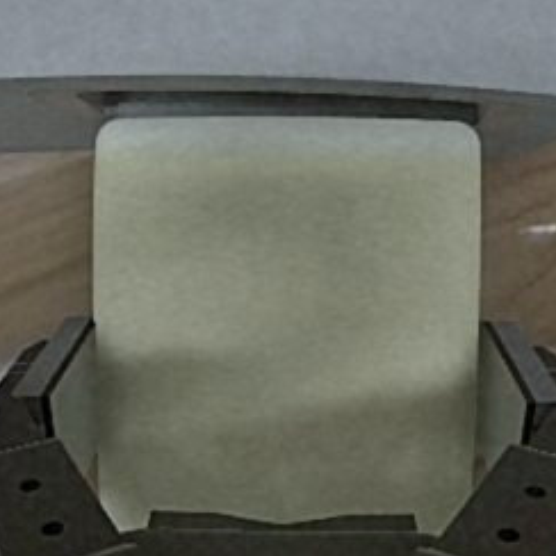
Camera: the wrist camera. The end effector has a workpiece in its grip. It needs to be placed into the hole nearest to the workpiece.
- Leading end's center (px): (295, 121)
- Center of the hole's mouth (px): (291, 106)
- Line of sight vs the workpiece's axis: 78.7°
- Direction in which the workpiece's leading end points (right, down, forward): [0.01, -1.00, -0.06]
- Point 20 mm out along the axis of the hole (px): (291, 214)

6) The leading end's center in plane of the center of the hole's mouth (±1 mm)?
Yes
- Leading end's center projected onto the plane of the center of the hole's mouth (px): (295, 116)
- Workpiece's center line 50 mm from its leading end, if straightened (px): (295, 380)
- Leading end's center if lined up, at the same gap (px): (291, 111)

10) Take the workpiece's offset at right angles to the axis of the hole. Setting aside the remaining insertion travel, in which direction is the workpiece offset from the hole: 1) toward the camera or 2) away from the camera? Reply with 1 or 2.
2

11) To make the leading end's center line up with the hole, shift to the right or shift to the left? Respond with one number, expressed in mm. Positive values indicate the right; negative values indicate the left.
-0.7

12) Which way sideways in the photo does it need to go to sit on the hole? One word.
left

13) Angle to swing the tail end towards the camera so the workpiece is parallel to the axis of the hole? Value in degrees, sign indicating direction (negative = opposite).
+1.2

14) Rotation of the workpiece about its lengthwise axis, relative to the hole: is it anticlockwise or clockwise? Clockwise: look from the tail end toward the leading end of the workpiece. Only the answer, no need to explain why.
Anticlockwise
